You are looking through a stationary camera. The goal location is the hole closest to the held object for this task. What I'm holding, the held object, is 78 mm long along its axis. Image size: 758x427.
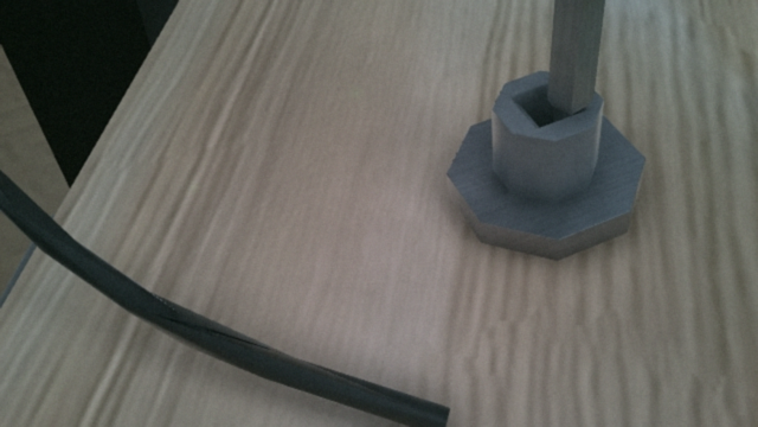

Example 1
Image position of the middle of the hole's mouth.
x=547, y=103
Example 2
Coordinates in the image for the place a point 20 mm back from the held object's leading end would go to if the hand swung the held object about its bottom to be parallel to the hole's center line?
x=574, y=32
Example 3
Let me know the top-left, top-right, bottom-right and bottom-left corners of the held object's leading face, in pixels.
x=547, y=105, x=567, y=94, x=592, y=105, x=571, y=118
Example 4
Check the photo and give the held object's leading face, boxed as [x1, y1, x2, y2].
[547, 94, 592, 118]
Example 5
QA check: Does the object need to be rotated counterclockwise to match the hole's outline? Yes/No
No
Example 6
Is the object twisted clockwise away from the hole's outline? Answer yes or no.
No
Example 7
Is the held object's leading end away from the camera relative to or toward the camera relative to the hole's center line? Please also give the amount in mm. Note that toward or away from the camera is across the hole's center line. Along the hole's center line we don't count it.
Toward, 1.8 mm
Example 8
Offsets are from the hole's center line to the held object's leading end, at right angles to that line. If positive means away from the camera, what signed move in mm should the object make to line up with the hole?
+1.8 mm
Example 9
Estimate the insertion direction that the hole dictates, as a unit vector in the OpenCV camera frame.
[0.12, 0.68, 0.73]
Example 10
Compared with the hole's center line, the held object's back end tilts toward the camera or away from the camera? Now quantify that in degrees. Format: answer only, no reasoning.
Away, 7 degrees
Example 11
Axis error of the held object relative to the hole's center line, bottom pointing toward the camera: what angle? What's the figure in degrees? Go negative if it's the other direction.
7
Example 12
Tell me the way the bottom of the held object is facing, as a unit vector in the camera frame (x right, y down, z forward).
[0.07, 0.76, 0.64]
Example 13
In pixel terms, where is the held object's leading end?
x=569, y=105
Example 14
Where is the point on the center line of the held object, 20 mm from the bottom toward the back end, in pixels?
x=577, y=26
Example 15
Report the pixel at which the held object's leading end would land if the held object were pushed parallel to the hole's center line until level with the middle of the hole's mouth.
x=569, y=109
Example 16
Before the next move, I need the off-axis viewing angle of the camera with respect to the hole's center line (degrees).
50 degrees
